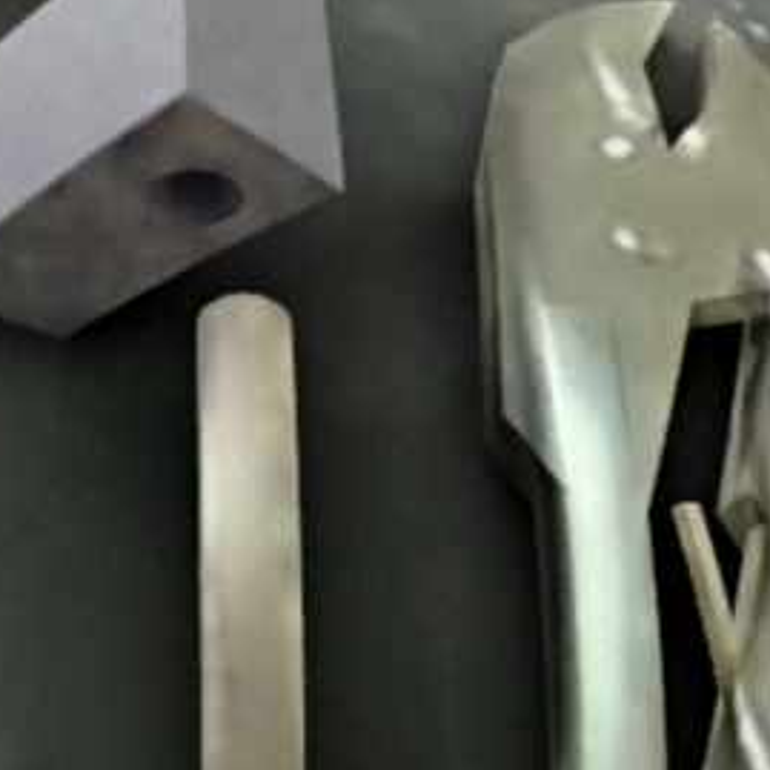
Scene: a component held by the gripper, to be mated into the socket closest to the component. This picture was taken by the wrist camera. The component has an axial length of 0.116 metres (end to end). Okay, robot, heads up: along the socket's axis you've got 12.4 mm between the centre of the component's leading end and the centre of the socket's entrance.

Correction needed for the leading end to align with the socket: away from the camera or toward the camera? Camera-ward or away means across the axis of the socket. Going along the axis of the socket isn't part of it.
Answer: toward

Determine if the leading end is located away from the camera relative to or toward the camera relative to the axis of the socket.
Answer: away

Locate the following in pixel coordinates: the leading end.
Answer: (243, 311)

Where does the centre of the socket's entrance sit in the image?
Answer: (194, 198)

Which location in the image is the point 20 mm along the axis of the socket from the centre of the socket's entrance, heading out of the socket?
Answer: (197, 341)

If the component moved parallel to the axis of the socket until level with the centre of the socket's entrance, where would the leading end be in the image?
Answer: (240, 227)
